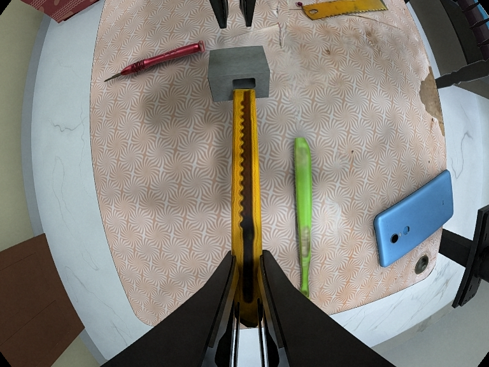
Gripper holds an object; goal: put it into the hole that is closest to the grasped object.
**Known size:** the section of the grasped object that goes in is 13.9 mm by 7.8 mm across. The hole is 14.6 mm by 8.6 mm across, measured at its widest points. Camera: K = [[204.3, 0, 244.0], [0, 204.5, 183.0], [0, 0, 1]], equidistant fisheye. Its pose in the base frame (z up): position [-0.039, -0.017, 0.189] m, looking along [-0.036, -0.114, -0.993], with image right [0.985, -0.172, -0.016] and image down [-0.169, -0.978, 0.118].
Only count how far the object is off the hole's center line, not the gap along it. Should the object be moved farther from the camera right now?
No
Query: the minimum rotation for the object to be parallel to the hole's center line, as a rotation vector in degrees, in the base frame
[-3, 2, 3]
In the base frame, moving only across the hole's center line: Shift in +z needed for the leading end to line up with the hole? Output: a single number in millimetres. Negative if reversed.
4.7
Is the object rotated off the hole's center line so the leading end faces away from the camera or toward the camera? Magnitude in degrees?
toward, 3 degrees
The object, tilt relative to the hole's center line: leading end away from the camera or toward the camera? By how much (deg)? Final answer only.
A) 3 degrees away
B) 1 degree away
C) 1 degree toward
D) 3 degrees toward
D
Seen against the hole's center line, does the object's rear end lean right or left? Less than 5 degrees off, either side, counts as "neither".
neither
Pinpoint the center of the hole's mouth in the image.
(244,83)
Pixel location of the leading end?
(244,92)
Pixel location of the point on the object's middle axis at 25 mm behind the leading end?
(244,122)
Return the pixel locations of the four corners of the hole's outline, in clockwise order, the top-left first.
(231,79), (255,77), (255,87), (233,89)
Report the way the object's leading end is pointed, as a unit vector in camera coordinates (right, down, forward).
[-0.01, -0.94, 0.34]
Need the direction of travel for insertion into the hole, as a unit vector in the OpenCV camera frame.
[-0.07, -0.92, 0.39]
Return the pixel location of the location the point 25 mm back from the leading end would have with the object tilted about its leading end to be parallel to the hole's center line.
(247,121)
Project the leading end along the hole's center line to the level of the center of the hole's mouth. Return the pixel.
(243,89)
